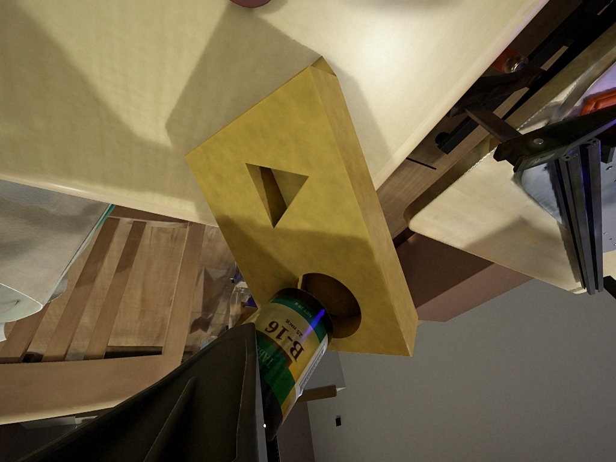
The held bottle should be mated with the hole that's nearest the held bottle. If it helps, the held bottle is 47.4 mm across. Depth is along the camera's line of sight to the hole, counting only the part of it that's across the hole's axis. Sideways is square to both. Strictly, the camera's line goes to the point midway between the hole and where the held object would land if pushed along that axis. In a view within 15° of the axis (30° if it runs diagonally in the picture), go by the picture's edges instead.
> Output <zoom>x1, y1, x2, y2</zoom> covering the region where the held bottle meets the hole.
<zoom>240, 260, 410, 430</zoom>
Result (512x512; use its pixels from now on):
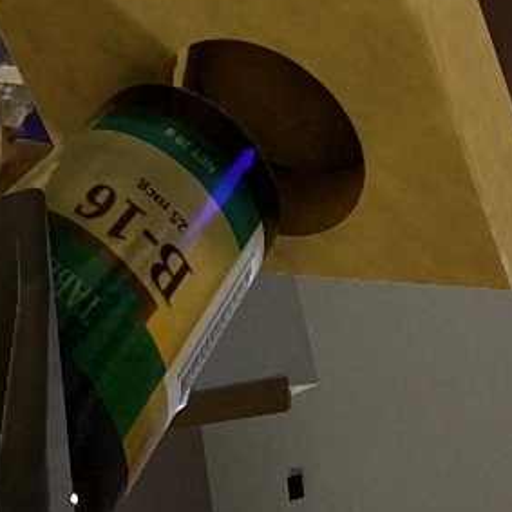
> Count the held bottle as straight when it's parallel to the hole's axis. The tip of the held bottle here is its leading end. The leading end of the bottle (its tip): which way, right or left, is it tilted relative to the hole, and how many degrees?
Right, 2°
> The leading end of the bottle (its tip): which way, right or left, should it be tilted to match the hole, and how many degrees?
Left, 2°
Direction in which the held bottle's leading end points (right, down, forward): [0.48, -0.33, 0.81]
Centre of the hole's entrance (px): [251, 140]
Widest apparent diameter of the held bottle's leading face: 210 px
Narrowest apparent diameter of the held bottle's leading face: 137 px
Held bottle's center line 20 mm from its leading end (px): [138, 232]
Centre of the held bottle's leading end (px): [188, 171]
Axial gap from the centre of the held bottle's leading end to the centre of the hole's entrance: 0.9 mm
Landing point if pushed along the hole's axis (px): [190, 168]
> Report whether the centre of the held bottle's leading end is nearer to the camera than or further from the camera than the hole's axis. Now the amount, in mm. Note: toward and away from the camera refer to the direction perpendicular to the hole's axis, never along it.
18.7 mm further
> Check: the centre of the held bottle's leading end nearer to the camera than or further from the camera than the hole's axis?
Further
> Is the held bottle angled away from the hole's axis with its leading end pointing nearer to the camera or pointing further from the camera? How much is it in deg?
1° further
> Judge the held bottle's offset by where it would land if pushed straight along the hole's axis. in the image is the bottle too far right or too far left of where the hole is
too far left
